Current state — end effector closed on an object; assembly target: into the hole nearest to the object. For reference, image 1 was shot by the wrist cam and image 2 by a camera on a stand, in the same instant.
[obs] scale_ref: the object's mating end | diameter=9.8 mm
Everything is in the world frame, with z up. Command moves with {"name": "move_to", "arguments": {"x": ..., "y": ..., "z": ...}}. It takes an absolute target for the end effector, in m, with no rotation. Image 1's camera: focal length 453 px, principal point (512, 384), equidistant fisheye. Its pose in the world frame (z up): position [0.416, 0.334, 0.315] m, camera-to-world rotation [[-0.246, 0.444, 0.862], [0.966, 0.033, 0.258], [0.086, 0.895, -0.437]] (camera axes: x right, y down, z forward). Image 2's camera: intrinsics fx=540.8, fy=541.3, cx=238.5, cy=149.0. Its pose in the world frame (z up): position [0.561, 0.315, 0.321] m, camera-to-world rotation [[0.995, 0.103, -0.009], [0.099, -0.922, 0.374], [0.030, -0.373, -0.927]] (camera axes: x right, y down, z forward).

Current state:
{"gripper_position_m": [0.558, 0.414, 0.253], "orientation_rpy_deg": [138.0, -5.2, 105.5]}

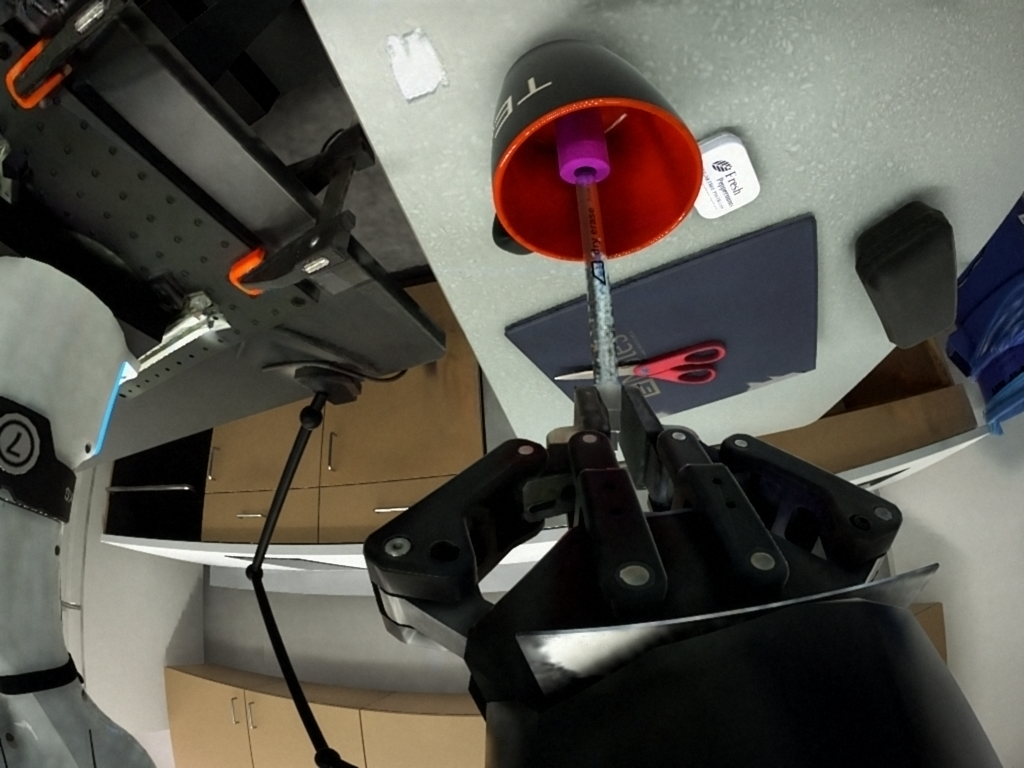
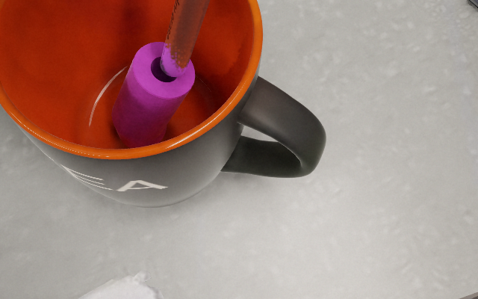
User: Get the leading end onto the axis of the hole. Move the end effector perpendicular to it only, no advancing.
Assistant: {"name": "move_to", "arguments": {"x": 0.556, "y": 0.413, "z": 0.254}}

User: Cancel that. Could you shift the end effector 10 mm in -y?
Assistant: {"name": "move_to", "arguments": {"x": 0.558, "y": 0.404, "z": 0.253}}
